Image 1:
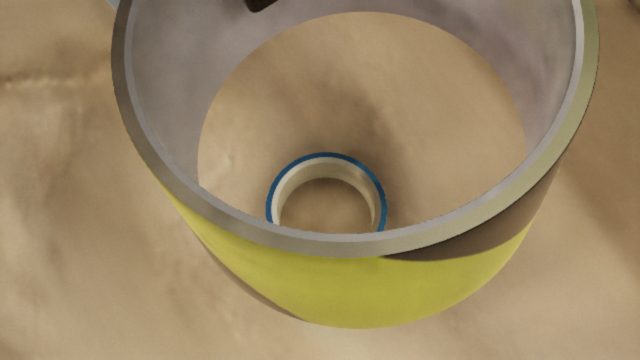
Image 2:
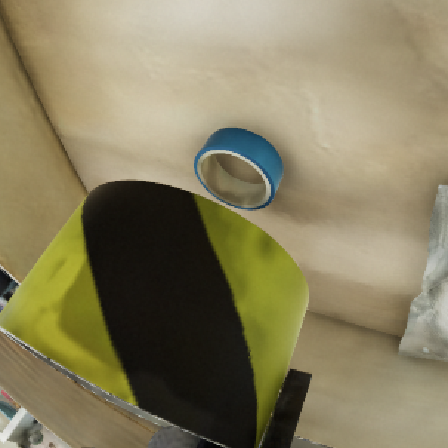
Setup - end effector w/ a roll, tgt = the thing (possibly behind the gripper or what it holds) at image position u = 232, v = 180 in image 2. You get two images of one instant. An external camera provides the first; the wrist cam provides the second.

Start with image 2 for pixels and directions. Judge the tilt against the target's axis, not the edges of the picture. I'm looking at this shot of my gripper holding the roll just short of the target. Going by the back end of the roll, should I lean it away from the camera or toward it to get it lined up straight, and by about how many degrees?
Away from the camera, 4°
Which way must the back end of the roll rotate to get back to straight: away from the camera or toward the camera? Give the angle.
Away from the camera, 4°
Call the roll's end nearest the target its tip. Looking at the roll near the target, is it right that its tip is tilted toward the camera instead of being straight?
No
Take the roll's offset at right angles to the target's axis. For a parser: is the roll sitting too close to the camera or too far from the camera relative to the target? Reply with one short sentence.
It is too far from the camera.
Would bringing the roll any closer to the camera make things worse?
No
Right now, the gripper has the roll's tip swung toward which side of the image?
Left
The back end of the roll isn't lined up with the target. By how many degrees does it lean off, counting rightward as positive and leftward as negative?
+3°
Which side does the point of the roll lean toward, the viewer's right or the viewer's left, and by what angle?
The viewer's left, 3°
